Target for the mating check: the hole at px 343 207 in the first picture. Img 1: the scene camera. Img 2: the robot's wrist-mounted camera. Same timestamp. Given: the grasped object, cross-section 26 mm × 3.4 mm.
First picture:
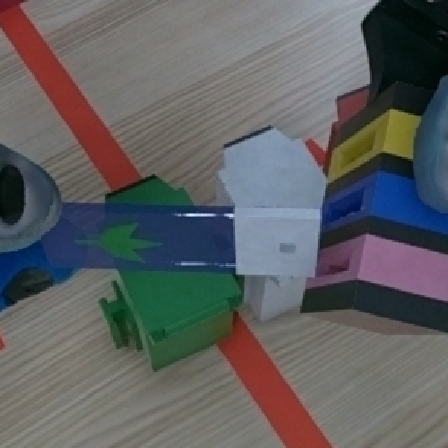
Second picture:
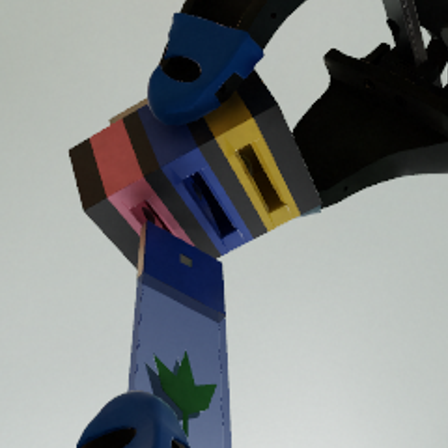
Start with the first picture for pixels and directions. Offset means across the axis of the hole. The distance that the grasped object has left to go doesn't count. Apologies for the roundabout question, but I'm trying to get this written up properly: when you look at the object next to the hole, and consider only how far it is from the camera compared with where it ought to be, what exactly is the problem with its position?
It's too close to the camera
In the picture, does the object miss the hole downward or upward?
It misses downward in the picture.
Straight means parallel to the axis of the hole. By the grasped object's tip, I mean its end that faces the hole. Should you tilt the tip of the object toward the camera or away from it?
away
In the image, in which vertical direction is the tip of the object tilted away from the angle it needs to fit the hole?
Up
